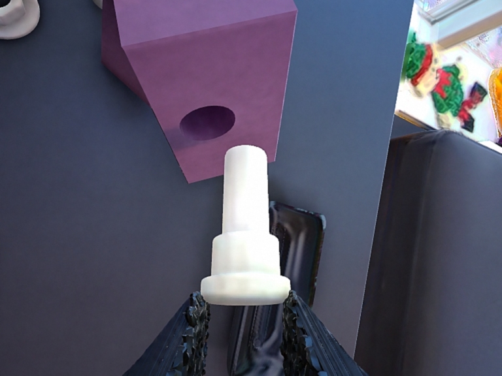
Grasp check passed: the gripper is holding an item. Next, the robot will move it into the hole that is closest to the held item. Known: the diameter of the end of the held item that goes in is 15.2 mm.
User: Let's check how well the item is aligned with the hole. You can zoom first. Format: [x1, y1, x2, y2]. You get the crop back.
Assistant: [80, 60, 340, 320]
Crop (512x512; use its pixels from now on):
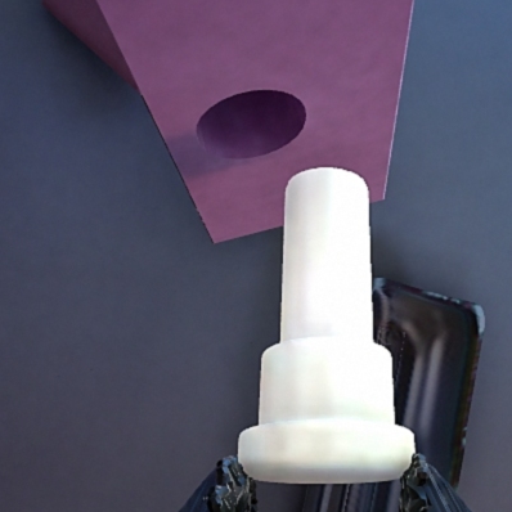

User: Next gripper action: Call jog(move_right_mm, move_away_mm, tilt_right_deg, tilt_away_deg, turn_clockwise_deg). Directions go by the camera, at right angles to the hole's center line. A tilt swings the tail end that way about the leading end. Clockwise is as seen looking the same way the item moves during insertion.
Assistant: jog(-10.1, -3.4, 15, 4, 0)
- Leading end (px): [326, 187]
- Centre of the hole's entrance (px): [252, 126]
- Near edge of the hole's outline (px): [239, 92]
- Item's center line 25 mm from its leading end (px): [326, 315]
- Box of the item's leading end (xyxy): [285, 164, 367, 207]
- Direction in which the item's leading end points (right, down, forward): [-0.01, -0.90, 0.43]
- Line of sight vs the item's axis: 58.6°
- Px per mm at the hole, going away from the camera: 3.1
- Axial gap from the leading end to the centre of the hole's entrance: 0.0149 m
